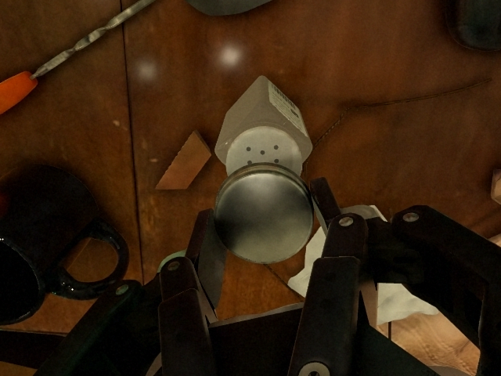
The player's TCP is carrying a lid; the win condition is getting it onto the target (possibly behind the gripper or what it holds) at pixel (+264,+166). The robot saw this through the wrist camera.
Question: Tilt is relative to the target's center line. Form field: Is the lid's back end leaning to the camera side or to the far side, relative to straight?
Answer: The back end leans 8° to the camera side.
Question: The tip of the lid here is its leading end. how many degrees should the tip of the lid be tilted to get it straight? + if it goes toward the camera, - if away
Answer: +8°
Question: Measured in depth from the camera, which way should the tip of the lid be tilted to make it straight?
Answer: Toward the camera
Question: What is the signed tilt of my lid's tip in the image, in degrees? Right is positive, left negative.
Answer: 3°
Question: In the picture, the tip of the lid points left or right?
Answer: right
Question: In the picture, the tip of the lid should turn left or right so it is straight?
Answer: left
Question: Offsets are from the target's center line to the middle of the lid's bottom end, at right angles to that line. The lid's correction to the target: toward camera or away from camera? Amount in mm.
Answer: Toward camera, 10 mm.
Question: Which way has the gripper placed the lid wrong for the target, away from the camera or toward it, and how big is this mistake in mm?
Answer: Away from the camera, 10 mm.
